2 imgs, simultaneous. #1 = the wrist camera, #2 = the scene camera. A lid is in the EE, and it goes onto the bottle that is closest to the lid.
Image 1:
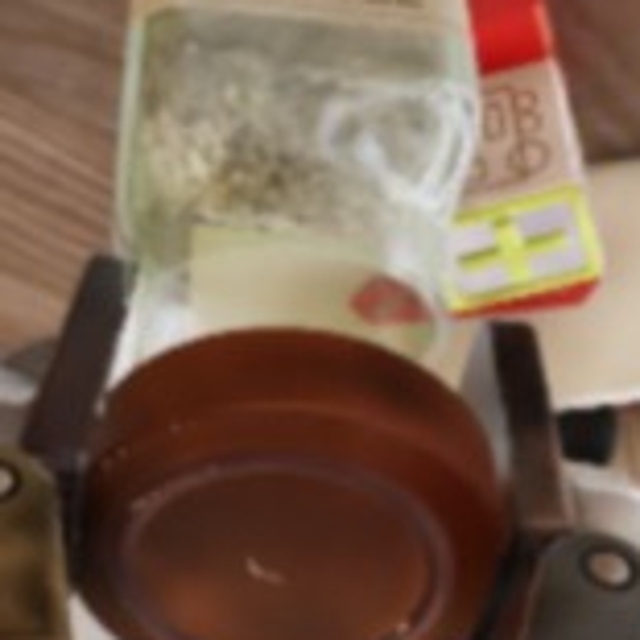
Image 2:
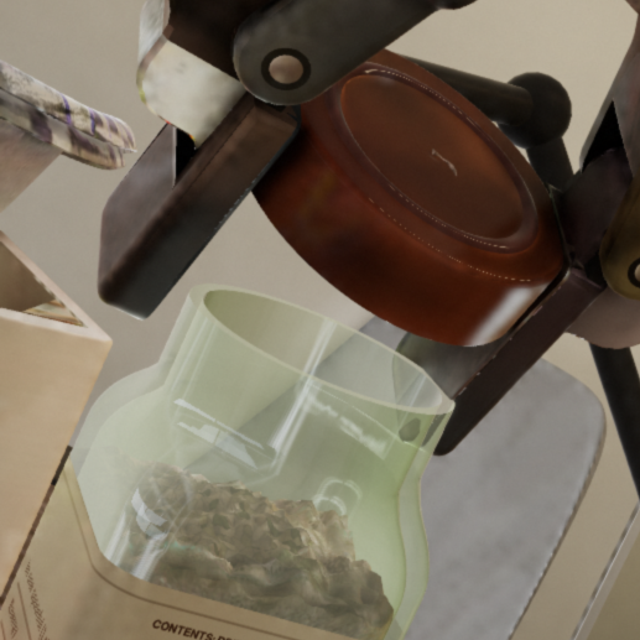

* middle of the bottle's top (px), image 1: [285, 337]
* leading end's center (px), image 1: [287, 492]
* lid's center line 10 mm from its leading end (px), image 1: [282, 559]
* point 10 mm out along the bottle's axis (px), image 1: [285, 415]
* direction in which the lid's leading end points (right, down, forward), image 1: [0.08, -0.37, 0.93]
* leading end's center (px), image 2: [380, 217]
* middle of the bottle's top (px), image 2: [324, 347]
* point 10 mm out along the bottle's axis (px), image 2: [355, 281]
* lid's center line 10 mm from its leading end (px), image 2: [424, 166]
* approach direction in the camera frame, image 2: [-0.43, 0.89, 0.13]
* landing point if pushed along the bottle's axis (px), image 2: [321, 345]
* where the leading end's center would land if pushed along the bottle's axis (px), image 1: [287, 339]
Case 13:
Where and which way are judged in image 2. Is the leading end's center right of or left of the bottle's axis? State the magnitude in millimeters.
left, 0.4 mm
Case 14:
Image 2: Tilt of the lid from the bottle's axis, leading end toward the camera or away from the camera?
away
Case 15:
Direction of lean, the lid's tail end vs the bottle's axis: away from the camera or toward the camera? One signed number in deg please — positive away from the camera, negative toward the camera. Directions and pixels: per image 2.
-20
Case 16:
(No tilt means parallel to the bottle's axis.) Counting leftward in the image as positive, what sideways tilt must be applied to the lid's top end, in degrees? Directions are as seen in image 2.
14°
